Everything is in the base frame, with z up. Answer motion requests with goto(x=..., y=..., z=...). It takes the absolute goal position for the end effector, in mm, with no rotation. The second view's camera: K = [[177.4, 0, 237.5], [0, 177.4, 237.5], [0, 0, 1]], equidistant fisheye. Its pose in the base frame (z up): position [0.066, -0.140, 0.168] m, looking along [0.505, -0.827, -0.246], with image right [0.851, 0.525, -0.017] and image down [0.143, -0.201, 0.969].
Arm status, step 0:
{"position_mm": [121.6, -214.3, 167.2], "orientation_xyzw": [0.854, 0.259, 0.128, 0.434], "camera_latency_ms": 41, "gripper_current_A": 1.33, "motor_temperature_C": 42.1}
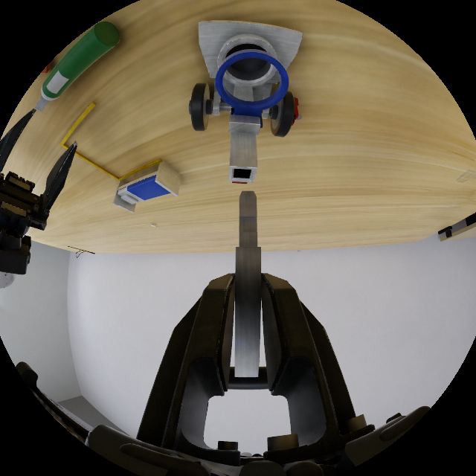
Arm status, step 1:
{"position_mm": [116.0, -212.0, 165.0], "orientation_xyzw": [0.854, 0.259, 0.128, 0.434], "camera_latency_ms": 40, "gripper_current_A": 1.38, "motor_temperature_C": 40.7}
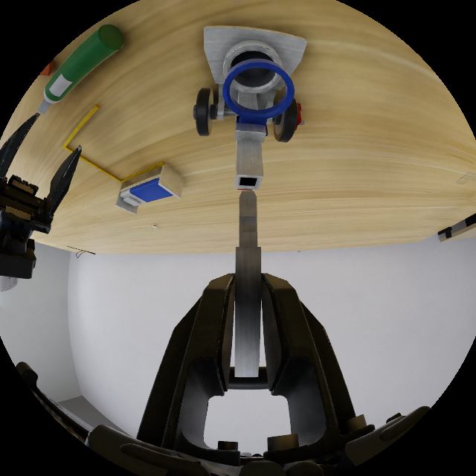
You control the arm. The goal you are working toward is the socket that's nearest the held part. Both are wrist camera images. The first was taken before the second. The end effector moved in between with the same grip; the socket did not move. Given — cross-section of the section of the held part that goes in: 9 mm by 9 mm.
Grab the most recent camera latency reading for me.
40 ms
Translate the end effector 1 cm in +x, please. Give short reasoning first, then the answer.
Now at [116.0, -212.0, 165.0]
Move by [10.0, 0.0, 0.0]
x: 116.0 + 10.0 = 126.0
y: -212.0 + 0.0 = -212.0
z: 165.0 + 0.0 = 165.0
=> goto(x=126.0, y=-212.0, z=165.0)
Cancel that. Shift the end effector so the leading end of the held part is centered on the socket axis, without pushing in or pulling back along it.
goto(x=117.3, y=-213.3, z=165.0)
